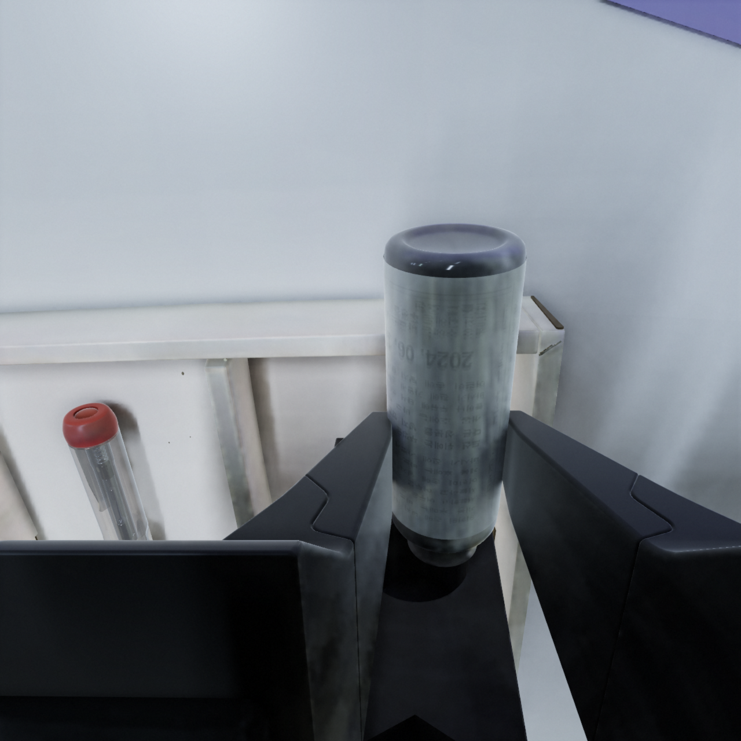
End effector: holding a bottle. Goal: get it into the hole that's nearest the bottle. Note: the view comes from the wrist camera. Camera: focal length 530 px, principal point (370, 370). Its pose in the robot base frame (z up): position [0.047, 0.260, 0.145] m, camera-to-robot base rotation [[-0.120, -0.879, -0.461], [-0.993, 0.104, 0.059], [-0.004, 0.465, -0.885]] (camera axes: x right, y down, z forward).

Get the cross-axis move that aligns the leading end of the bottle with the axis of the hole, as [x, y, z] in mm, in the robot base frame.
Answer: [0.4, 6.0, -1.1]
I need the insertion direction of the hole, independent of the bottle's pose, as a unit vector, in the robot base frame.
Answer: [-1.00, 0.07, 0.00]
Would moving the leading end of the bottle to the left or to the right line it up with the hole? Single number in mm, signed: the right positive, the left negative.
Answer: -6.1
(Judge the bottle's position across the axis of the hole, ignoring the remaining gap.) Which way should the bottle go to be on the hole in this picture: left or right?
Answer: left
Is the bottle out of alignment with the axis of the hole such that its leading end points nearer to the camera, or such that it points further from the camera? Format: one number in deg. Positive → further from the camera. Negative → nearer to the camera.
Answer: 1
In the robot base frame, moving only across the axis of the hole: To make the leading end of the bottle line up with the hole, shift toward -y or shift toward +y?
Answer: +y
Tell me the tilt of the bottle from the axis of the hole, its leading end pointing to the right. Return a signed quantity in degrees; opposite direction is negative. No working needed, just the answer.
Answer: -1
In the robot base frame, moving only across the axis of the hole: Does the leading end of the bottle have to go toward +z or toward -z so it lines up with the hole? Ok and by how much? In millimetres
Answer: -z, 1.1 mm
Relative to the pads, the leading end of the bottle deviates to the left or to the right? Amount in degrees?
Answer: Right, 1°
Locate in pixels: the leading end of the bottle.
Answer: (441, 539)
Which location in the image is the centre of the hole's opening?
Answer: (415, 557)
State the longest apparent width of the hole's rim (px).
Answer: 105 px
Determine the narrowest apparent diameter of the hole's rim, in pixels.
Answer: 81 px
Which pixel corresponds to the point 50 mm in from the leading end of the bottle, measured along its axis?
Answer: (450, 345)
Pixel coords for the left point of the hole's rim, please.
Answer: (364, 555)
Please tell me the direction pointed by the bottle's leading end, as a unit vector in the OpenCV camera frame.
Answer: [0.04, 0.87, 0.49]
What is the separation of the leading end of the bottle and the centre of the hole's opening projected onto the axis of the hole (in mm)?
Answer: 6.8 mm
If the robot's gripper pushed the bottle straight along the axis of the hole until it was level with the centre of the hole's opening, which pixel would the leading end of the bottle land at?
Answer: (441, 560)
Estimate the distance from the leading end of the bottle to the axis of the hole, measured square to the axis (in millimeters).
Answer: 6.1 mm
